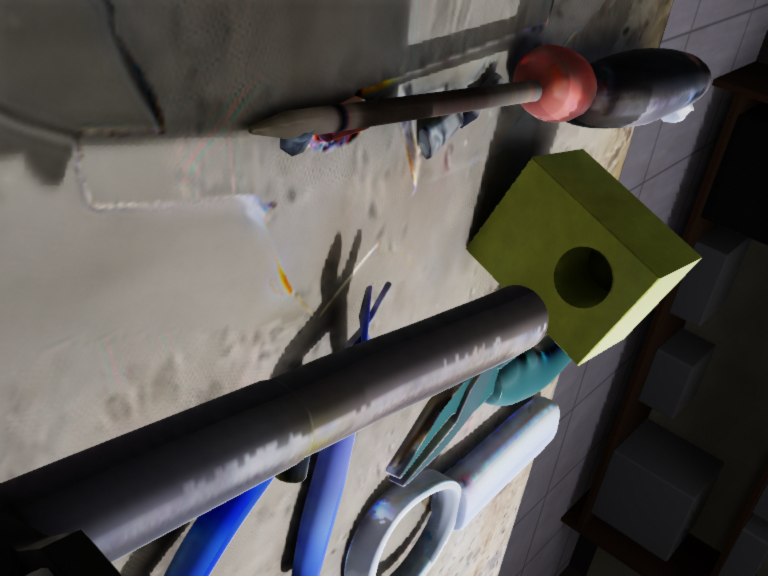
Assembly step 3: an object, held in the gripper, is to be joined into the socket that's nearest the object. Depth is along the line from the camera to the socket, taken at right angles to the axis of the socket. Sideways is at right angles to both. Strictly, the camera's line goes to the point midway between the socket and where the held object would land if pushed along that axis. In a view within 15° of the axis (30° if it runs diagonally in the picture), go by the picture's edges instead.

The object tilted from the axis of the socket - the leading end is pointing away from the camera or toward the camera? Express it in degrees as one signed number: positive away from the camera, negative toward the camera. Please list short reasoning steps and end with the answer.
Leading end at (518, 316)
50 mm back along its center line: (402, 369)
If it were straight, that would be at (404, 367)
The difference has a component of 2.3 px away from the camera
At about 3.36 px/mm, that's 2.3 / 3.36 = 0.7 mm
Its tail end leans asin(0.7 / 50) = 1° that way, so its leading end points toward the camera
So: -1

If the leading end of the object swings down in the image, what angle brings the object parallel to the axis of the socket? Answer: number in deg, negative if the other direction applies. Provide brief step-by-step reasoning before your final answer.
Leading end at (518, 316)
50 mm back along its center line: (402, 369)
If it were straight, that would be at (404, 367)
The difference has a component of 1.7 px down in the image
At about 4.55 px/mm, that's 1.7 / 4.55 = 0.4 mm
Its tail end leans asin(0.4 / 50) = 0° that way
So: 0

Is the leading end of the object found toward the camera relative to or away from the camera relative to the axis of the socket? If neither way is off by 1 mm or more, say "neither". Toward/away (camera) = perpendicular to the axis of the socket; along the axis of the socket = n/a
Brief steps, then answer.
Leading end at (518, 316), socket at (582, 277)
Gap along the axis ≈ 47.3 mm
Pushed straight in, it lands at (596, 282)
Its miss has a component of 11.0 px toward the camera
Scale that way ≈ 2.91 px/mm
Offset = 11.0 / 2.91 = 3.8 mm
So: toward

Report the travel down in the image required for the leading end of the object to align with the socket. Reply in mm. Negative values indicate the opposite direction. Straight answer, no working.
-3.2
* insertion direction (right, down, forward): [0.63, -0.20, 0.75]
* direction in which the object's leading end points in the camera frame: [0.64, -0.21, 0.74]
